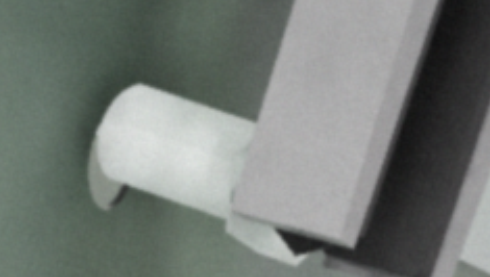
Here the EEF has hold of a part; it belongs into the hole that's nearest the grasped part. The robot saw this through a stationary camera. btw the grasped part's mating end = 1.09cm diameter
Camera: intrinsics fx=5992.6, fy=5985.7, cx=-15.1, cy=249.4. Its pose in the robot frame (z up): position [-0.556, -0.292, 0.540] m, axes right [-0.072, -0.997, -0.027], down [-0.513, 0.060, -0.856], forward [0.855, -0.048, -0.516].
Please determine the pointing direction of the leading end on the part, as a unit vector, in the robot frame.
[0.64, 0.77, 0.02]
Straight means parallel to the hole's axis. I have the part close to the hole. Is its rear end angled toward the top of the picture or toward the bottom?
Bottom
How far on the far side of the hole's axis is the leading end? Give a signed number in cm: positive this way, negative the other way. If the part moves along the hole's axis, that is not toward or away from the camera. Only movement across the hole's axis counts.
-0.59
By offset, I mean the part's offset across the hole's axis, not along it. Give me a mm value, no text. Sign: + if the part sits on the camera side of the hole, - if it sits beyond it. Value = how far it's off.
5.9
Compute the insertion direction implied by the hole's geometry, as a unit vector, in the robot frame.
[0.55, 0.83, -0.10]
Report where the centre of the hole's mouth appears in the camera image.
(112, 159)
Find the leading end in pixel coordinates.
(122, 130)
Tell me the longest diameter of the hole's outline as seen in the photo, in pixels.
102 px
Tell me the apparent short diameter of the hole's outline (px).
48 px
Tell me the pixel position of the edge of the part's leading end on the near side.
(98, 126)
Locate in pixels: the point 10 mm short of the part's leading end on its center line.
(198, 156)
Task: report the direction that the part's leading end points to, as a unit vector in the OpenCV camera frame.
[-0.81, -0.30, 0.50]
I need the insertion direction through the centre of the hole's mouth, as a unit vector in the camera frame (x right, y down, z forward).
[-0.86, -0.15, 0.48]
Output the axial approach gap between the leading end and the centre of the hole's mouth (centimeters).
0.37 cm
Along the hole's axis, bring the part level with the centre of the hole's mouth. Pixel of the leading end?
(92, 125)
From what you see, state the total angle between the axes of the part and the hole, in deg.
8.8°
